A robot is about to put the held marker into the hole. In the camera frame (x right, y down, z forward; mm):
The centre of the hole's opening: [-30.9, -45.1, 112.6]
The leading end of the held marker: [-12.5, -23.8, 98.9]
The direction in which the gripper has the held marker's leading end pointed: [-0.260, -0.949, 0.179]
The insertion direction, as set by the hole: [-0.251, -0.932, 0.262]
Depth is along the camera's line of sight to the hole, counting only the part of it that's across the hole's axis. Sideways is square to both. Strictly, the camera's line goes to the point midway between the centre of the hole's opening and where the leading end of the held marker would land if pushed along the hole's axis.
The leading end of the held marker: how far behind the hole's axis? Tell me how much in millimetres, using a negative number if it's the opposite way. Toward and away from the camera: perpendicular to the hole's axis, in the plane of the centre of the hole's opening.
-8

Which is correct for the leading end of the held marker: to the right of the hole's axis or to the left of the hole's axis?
Right

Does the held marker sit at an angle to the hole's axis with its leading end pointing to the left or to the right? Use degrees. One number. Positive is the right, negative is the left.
-0.9

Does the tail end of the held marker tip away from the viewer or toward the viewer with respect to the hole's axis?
Away
